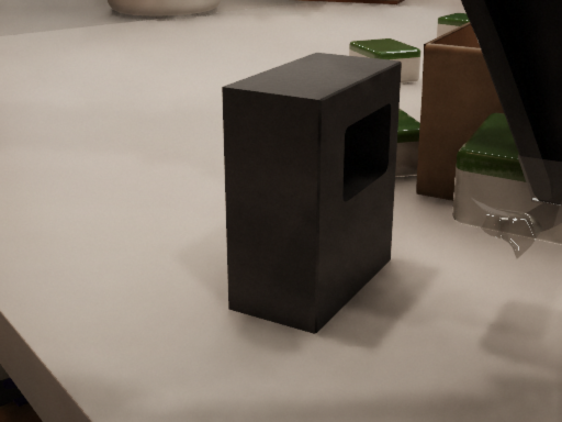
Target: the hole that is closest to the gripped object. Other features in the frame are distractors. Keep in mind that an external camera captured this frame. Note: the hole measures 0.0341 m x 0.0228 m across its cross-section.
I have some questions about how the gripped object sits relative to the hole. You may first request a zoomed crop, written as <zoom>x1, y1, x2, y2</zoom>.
<zoom>270, 20, 540, 290</zoom>
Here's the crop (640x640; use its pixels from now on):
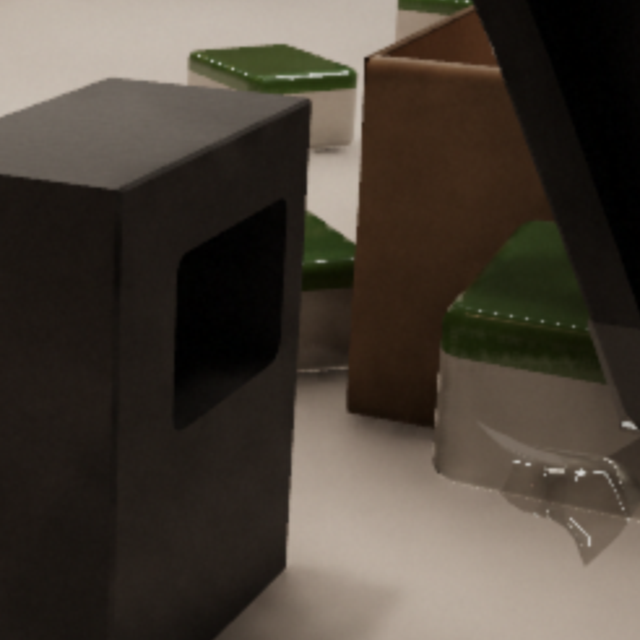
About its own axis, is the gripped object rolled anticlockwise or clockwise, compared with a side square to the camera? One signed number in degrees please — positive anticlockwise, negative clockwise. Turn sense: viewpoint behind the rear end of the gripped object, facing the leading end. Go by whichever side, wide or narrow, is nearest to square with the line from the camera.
25
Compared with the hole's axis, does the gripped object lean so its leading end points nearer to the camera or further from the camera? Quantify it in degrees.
nearer, 1°
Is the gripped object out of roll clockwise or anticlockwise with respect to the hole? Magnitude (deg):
anticlockwise, 6°
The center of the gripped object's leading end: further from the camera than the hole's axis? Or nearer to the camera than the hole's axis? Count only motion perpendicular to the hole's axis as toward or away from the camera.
nearer
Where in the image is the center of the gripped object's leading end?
(473, 343)
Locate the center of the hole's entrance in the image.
(232, 311)
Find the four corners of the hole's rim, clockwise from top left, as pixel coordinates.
(177, 257), (288, 194), (279, 358), (172, 438)
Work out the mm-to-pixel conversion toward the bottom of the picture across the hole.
7.9
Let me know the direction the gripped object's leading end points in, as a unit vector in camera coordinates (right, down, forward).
[-0.88, -0.20, 0.44]
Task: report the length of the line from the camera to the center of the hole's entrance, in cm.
24.1 cm
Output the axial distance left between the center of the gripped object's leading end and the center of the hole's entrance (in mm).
31.6 mm
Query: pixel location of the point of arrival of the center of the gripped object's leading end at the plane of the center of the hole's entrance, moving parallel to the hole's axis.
(228, 303)
